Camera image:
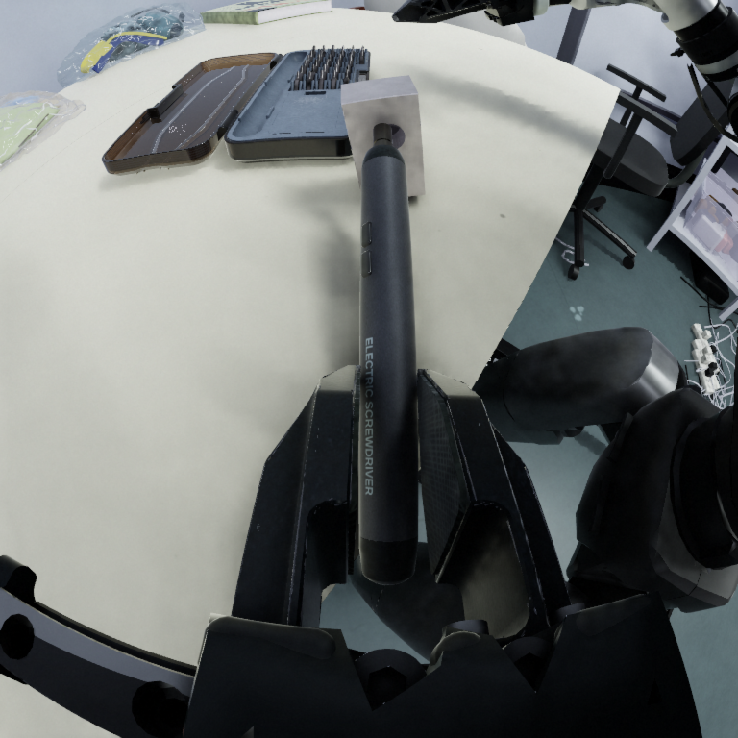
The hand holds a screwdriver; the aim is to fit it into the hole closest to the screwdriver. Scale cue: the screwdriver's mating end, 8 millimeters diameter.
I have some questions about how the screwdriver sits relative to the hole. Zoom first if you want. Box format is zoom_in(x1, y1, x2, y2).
zoom_in(330, 70, 440, 180)
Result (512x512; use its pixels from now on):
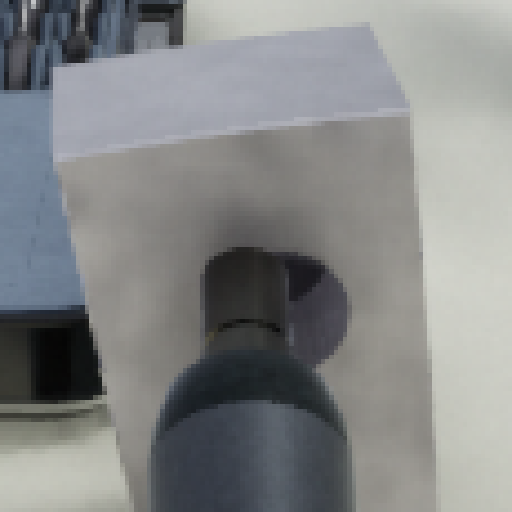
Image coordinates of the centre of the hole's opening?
(275, 316)
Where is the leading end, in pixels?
(244, 275)
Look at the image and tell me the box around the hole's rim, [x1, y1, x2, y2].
[199, 251, 350, 379]
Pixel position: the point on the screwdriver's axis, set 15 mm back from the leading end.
(248, 389)
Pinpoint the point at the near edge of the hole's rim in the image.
(261, 252)
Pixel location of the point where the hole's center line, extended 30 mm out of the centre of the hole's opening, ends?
(313, 492)
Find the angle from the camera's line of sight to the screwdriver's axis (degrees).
40 deg
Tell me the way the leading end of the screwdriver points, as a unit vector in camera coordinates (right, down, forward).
[0.00, -0.98, 0.21]
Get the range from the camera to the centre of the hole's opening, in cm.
16.1 cm
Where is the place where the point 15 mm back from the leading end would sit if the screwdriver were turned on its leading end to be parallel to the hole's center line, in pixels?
(261, 355)
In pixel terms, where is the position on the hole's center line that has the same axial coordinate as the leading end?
(277, 325)
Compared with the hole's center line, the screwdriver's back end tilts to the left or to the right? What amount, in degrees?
Left, 6 deg
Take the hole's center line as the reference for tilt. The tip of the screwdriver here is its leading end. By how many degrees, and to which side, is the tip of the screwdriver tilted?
6° to the right
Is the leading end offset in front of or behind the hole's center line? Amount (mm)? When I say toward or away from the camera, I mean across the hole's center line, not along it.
In front, 5.7 mm
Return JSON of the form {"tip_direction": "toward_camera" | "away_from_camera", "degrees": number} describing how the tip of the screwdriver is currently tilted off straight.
{"tip_direction": "toward_camera", "degrees": 13}
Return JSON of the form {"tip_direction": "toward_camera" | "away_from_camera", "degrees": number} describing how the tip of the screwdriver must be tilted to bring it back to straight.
{"tip_direction": "away_from_camera", "degrees": 13}
